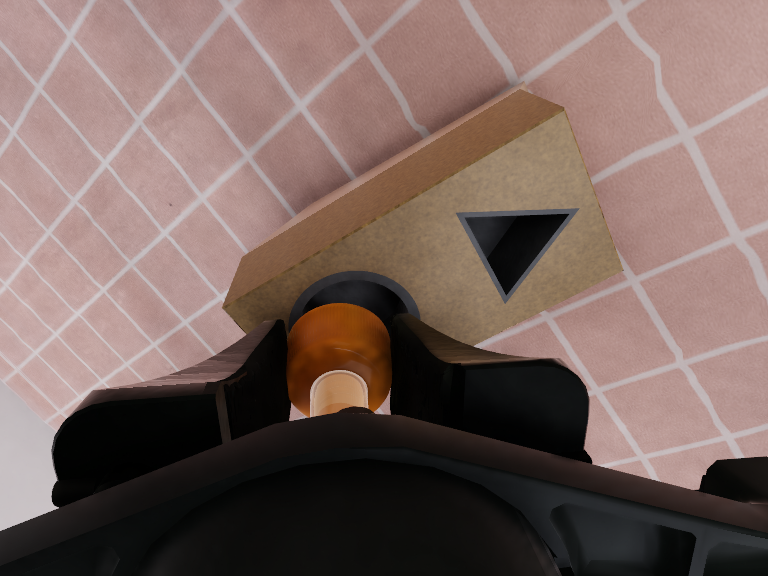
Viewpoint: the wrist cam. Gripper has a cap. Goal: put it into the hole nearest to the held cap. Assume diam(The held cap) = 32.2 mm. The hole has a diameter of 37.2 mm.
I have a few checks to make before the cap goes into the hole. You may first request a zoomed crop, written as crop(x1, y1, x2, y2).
crop(230, 190, 500, 460)
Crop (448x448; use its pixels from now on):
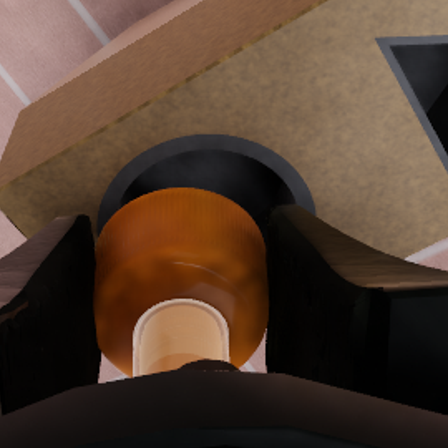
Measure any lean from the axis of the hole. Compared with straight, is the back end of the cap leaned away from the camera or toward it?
Toward the camera
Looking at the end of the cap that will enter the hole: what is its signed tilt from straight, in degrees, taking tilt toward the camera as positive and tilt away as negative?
-3°
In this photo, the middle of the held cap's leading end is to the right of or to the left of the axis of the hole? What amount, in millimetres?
5 mm left
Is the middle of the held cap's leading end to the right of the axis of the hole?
No
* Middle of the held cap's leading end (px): (181, 258)
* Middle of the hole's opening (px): (208, 230)
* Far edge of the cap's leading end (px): (183, 326)
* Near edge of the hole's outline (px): (206, 149)
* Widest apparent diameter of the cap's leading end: 170 px
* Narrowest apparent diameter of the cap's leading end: 141 px
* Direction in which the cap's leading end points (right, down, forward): [-0.08, -0.46, 0.89]
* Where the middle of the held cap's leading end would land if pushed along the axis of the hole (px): (181, 230)
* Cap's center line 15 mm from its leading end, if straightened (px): (180, 310)
